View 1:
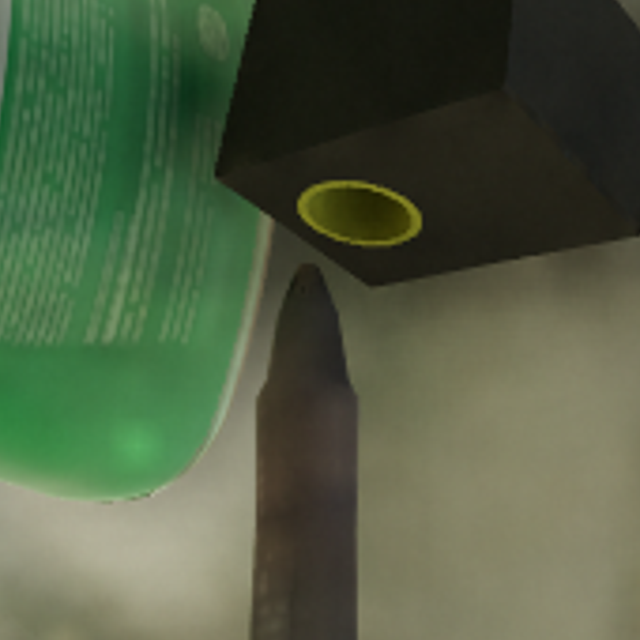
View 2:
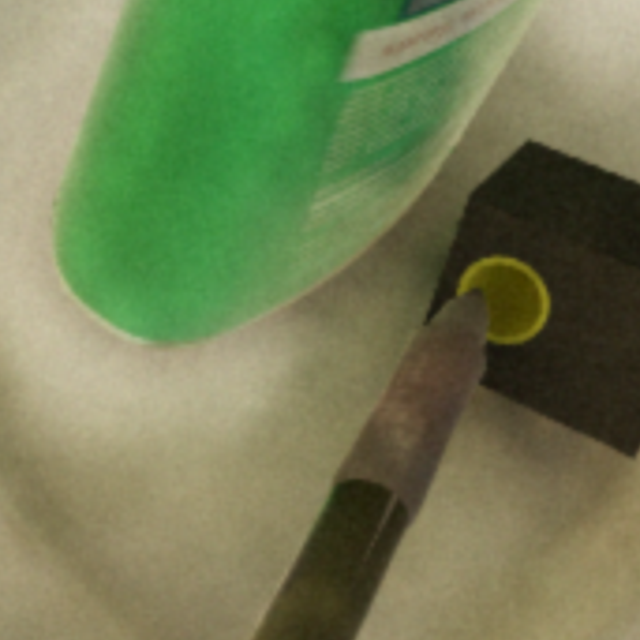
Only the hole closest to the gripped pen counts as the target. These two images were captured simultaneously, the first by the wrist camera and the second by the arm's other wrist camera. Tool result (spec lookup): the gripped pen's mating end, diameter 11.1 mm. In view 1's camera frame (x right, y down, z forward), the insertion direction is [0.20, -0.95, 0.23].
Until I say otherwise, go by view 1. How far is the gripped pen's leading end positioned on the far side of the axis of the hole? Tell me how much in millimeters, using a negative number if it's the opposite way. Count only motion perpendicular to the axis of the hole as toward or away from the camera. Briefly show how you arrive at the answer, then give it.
View 1: leading end at (308, 268), hole at (359, 214)
View 2: leading end at (476, 294), hole at (502, 301)
Let g be the gap along the axis, d the offset away from view 1's camera, and s the offset to the right in view 1
s ≈ -4.6 mm
In view 1 it looks 6.9 mm out along the axis: 0.87 g + 0.5 d + 0.01 s = 6.9
In view 2 it looks -3.5 mm across the axis (right is positive): -0.48 d + 0.88 s = -3.5
Solving: g = 8.6 mm, d = -1.1 mm
=> -1.1
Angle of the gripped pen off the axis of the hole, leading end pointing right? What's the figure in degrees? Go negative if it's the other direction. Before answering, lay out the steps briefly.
Leading end at (308, 268)
30 mm back along its center line: (306, 529)
If it were straight, that would be at (258, 525)
The difference has a component of 47.6 px right
At about 9.69 px/mm, that's 47.6 / 9.69 = 4.9 mm
Its back end leans asin(4.9 / 30) = 9° that way, so its leading end points left
=> -9
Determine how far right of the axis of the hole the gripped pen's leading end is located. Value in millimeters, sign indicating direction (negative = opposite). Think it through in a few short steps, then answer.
Leading end at (308, 268), hole at (359, 214)
Gap along the axis ≈ 8.7 mm
Pushed straight in, it lands at (320, 202)
Its miss has a component of 40.3 px left
Scale that way ≈ 8.73 px/mm
Offset = 40.3 / 8.73 = 4.6 mm
=> -4.6
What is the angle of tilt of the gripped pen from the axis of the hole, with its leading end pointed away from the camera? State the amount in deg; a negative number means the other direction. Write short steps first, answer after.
If it were straight, the gripped pen would be seen about 63° from end-on
It's seen about 63° from end-on
Its back end leans 63 - 63 = 0°
=> 0
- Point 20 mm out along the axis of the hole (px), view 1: (331, 372)
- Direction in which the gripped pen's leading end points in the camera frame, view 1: [0.04, -0.97, 0.25]
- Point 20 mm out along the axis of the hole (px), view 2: (454, 357)
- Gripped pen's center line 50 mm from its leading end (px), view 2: (362, 522)
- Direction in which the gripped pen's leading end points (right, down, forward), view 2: [0.42, -0.64, 0.64]
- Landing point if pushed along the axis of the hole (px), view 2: (496, 272)
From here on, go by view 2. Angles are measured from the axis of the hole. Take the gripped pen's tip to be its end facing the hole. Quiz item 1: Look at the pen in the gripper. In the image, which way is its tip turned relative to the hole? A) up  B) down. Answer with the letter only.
A
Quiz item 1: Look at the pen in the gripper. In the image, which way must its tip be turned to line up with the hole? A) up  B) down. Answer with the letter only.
B
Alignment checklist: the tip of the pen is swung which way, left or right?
left
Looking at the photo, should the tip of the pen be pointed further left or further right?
It should be pointed further right.
